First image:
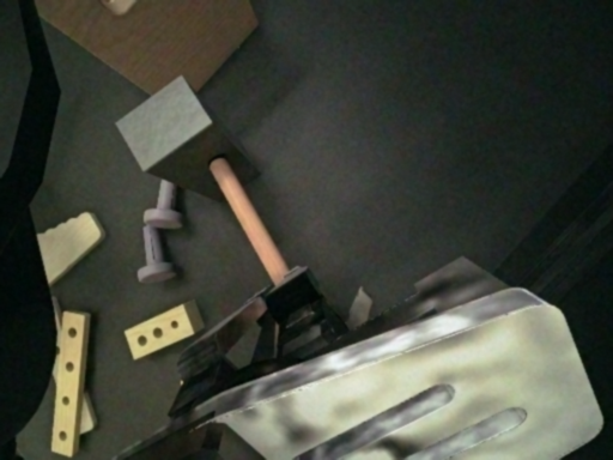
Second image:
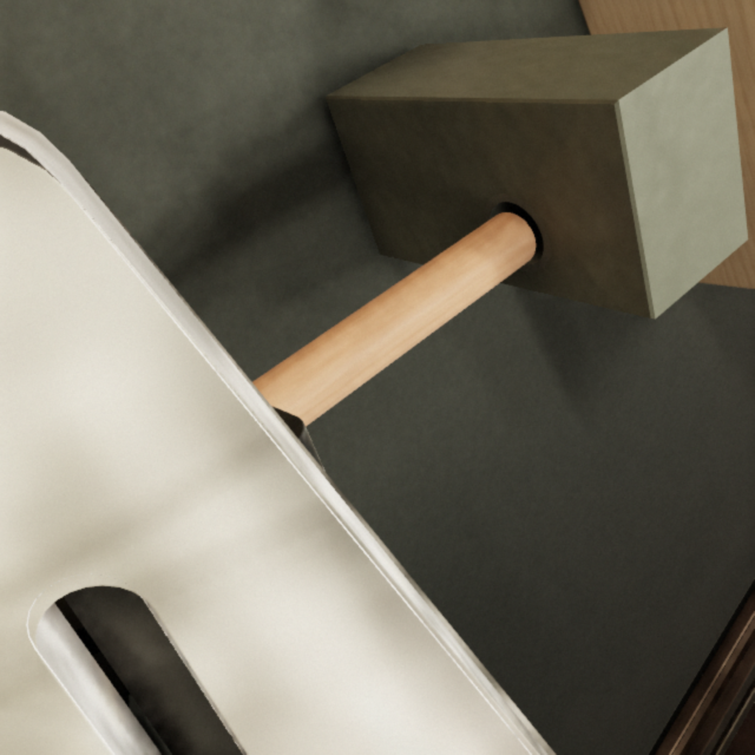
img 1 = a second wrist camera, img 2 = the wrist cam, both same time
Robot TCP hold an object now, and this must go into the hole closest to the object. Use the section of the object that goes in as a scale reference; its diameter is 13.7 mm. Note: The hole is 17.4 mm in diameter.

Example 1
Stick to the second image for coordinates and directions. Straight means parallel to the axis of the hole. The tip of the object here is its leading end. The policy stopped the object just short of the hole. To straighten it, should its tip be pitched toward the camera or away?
Its tip should be pitched toward the camera.
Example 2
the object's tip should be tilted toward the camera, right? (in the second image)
yes
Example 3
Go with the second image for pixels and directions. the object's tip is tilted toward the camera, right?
no
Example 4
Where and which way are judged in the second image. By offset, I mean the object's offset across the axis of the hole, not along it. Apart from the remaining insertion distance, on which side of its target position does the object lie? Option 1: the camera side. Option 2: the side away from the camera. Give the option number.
1
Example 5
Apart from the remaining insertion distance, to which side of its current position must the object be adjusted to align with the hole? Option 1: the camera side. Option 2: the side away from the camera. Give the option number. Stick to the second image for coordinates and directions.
2
